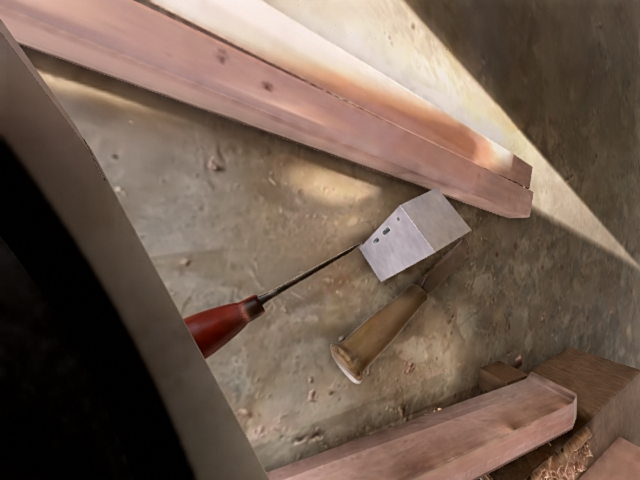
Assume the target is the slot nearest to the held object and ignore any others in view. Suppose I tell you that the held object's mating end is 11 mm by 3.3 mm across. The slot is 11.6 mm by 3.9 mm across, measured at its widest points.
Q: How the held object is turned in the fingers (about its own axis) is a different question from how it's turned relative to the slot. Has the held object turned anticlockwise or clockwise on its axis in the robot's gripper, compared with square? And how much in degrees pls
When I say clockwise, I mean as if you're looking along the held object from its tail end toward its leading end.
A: Can't tell exactly from this view: somewhere between 9° anticlockwise and 39° anticlockwise. I'd look again from closer, or from another side.

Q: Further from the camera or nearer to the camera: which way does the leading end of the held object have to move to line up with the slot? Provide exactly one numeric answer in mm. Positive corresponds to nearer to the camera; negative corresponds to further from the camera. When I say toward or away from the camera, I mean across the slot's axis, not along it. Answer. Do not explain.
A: 0

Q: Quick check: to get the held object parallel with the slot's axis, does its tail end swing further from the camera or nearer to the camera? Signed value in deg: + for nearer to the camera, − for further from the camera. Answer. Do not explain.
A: 1

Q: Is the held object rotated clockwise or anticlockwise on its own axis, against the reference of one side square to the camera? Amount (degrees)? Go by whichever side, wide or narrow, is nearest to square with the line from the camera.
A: Hard to tell from this view: probably between 13° clockwise and 17° anticlockwise. I'd look again from closer, or from another side.

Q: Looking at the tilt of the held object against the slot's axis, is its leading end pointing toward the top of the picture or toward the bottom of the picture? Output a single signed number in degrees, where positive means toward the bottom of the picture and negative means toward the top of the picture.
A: -1

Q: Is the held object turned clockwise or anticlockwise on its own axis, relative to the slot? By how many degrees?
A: Hard to tell from this view: somewhere between 39° clockwise and 9° clockwise. I'd look again from closer, or from another side.

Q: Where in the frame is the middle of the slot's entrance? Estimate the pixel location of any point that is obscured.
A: [386, 231]

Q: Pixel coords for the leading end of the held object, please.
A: [361, 243]

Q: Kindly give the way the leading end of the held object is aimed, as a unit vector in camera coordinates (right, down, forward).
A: [0.84, -0.42, 0.34]

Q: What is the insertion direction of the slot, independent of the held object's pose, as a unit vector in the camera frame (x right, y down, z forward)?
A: [0.85, -0.40, 0.35]

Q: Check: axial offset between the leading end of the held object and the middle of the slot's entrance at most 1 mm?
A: no

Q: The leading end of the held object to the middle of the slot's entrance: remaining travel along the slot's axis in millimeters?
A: 26 mm

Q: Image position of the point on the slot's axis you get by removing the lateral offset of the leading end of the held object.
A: [361, 243]

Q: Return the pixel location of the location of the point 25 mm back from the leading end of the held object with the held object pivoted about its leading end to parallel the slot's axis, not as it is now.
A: [336, 256]

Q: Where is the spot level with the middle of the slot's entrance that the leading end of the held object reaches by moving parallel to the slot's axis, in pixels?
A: [386, 231]
